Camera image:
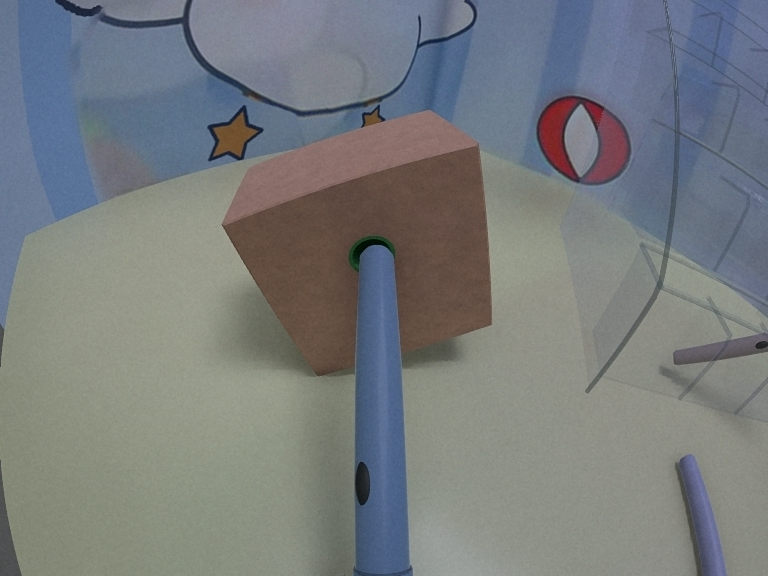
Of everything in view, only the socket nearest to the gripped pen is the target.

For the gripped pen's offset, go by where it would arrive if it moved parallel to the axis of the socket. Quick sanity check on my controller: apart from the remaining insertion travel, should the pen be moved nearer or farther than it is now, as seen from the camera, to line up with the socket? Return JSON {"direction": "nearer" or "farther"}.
{"direction": "farther"}
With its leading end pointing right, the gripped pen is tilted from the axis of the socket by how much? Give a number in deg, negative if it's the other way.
+11
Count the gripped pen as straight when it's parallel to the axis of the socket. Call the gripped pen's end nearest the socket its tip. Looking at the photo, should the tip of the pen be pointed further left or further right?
It should be pointed further left.
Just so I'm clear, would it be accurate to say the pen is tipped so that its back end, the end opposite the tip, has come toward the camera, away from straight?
No
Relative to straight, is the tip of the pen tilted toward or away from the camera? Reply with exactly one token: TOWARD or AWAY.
TOWARD
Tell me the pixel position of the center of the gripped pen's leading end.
[376, 252]
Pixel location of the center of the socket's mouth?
[372, 256]
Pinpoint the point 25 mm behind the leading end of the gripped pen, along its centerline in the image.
[377, 329]
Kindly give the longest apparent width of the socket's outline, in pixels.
40
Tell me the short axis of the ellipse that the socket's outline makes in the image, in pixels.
32
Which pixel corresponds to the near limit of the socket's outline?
[367, 239]
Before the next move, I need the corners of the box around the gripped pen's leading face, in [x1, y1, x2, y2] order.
[360, 243, 392, 261]
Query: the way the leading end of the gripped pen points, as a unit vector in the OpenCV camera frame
[-0.02, -0.86, 0.52]
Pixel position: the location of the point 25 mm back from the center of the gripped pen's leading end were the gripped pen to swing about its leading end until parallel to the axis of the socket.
[391, 309]
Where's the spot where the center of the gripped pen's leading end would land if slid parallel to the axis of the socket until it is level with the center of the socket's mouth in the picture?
[371, 235]
